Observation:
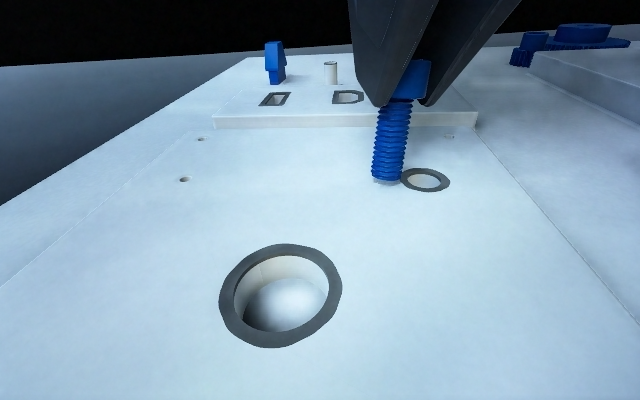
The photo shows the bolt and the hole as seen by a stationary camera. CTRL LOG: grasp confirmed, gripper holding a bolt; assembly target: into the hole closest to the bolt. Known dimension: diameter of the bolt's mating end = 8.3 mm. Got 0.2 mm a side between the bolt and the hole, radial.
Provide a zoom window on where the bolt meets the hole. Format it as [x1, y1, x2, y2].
[300, 80, 490, 270]
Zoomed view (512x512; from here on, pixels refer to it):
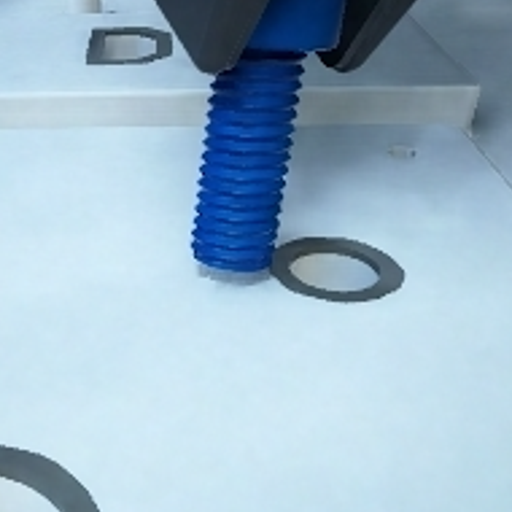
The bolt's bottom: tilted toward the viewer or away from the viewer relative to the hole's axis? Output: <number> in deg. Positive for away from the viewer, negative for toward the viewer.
-12
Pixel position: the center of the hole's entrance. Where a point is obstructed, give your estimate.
[334, 267]
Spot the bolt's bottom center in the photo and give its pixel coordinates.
[230, 256]
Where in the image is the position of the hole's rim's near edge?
[333, 291]
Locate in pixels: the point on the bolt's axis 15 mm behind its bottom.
[252, 103]
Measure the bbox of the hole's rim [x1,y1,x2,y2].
[289, 245, 380, 291]
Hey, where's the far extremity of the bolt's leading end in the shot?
[234, 244]
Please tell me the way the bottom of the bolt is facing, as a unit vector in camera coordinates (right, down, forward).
[-0.04, 0.91, 0.41]
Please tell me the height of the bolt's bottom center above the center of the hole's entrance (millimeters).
1.7 mm
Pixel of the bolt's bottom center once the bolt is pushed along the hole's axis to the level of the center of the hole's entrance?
[229, 271]
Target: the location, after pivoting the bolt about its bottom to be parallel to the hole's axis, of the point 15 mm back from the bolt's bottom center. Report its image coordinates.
[243, 111]
